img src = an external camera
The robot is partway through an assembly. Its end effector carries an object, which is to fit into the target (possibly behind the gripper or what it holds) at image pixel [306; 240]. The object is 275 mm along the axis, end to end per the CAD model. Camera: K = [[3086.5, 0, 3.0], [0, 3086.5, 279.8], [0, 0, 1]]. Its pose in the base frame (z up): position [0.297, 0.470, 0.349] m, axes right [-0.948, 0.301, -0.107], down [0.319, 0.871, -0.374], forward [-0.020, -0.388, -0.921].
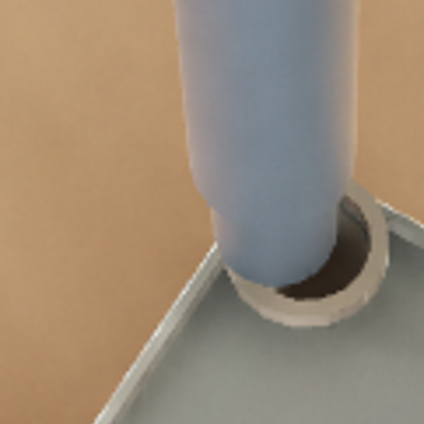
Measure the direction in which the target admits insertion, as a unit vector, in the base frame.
[0.00, 0.00, -1.00]

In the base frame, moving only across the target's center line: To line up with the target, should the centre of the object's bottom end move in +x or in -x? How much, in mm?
-x, 3 mm

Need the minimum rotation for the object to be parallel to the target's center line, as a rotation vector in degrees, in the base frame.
[0, 1, 0]

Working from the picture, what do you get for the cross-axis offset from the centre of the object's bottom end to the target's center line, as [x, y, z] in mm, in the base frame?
[-2.6, 2.0, 0.0]

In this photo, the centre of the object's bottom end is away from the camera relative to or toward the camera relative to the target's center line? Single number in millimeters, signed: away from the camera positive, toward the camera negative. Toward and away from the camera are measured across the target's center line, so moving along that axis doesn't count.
1
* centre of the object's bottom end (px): [275, 229]
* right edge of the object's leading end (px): [337, 226]
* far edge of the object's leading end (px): [272, 172]
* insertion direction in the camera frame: [0.11, 0.37, 0.92]
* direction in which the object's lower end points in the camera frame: [0.10, 0.38, 0.92]

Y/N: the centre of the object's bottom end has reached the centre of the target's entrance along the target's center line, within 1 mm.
yes
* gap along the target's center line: 1 mm
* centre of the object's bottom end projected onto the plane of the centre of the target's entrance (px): [275, 231]
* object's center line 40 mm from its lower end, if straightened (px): [263, 55]
